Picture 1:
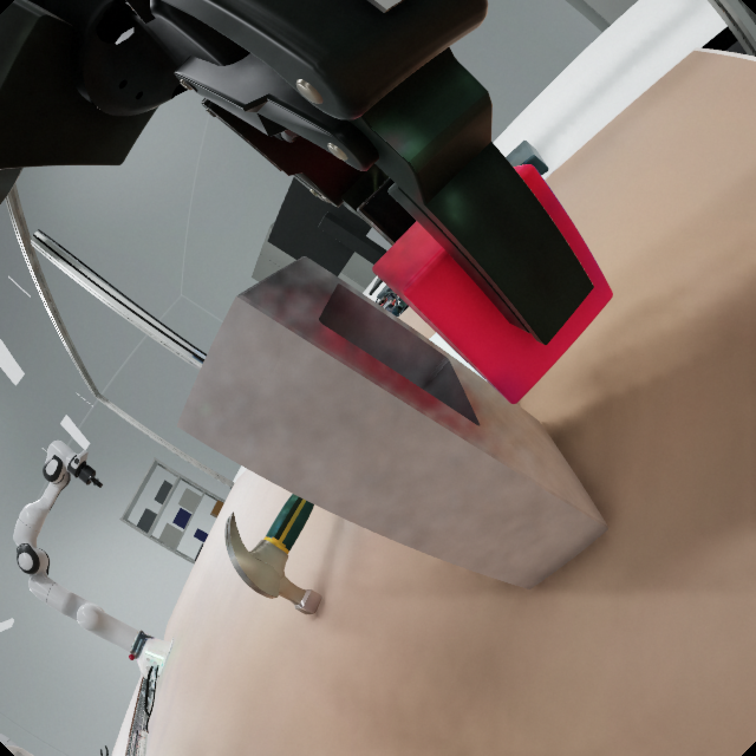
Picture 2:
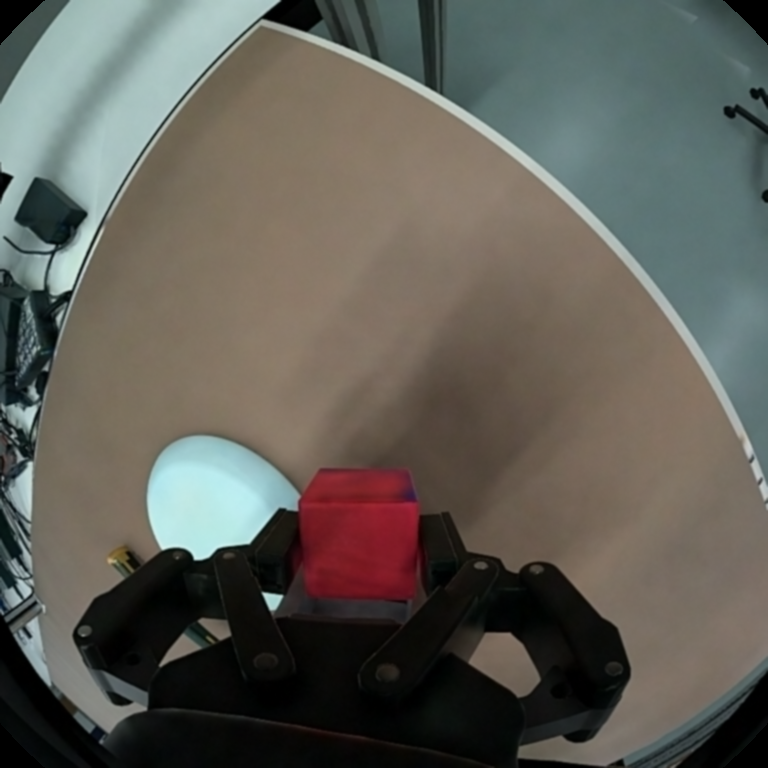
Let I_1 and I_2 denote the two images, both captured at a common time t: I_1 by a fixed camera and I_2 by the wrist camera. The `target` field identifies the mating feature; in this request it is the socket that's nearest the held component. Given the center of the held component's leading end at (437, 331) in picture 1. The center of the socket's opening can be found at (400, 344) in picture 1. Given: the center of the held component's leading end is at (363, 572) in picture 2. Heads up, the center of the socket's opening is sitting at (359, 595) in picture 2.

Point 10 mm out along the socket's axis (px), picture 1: (418, 320)
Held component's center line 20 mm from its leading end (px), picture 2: (362, 538)
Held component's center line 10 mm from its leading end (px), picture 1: (458, 309)
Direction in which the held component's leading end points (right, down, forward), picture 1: [-0.68, 0.71, 0.18]
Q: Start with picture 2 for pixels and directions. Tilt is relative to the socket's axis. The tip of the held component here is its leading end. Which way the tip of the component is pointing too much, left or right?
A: It points too much to the right.
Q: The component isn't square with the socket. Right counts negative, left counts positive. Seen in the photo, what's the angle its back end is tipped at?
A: 7°
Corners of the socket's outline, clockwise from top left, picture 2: (323, 554), (414, 571), (407, 644), (292, 621)
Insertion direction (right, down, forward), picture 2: [-0.12, 0.97, 0.19]
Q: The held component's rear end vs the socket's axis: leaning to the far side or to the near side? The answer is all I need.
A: Far side
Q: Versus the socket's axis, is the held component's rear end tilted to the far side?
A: Yes
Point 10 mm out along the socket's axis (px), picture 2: (361, 582)
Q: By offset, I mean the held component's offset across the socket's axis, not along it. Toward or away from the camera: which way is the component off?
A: Away from the camera
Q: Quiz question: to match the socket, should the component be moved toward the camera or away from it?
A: Toward it
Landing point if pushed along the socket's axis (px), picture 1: (417, 355)
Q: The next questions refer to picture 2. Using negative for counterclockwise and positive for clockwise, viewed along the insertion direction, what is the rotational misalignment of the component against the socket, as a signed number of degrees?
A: -7°
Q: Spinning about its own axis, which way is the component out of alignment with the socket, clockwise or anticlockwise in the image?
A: It's out anticlockwise.
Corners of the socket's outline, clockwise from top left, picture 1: (338, 282), (448, 358), (481, 428), (317, 321)
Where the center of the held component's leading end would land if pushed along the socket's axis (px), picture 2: (361, 586)
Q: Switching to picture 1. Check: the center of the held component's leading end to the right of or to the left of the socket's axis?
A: Right
